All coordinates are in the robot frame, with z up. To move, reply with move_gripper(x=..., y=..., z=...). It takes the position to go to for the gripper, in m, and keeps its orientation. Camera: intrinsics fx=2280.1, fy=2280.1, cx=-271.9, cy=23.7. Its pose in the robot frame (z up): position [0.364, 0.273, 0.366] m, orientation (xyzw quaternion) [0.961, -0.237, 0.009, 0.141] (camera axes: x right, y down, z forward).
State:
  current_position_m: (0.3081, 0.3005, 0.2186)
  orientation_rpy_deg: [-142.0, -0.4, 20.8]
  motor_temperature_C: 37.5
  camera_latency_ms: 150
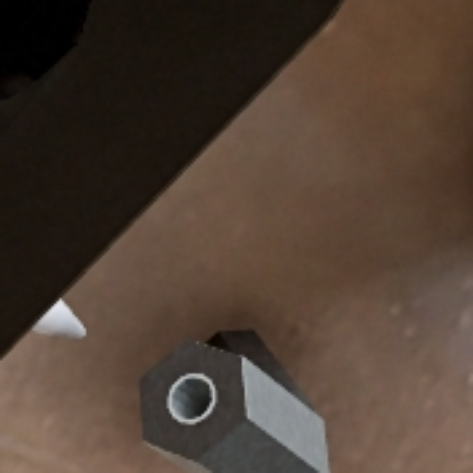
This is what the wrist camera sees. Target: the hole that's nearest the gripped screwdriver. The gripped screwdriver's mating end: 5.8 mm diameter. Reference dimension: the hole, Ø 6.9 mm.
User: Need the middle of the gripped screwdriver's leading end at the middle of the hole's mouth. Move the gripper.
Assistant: move_gripper(x=0.3193, y=0.2747, z=0.2043)
